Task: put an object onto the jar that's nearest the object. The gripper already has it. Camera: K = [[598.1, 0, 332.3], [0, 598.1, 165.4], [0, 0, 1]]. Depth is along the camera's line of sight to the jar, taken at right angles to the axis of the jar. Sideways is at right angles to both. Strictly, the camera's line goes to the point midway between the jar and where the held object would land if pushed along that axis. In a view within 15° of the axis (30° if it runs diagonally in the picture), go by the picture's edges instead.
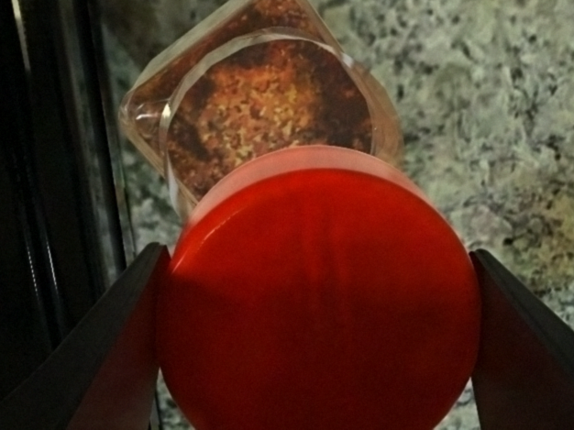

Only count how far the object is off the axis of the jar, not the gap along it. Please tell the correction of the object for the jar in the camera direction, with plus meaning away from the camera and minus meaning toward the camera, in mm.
-21.6 mm
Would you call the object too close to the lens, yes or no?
No
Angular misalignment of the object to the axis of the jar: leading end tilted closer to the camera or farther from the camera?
Farther
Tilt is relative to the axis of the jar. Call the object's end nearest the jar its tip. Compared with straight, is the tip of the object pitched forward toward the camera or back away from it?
The tip is pitched back away from the camera.
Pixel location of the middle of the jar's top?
[290, 163]
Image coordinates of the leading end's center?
[315, 284]
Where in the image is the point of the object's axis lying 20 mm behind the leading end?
[322, 329]
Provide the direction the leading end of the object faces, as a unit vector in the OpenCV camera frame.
[-0.10, -0.19, 0.98]
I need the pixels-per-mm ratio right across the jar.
4.8
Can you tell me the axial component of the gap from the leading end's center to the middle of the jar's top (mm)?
11.3 mm
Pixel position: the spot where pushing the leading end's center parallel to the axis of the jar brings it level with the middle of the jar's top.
[304, 262]
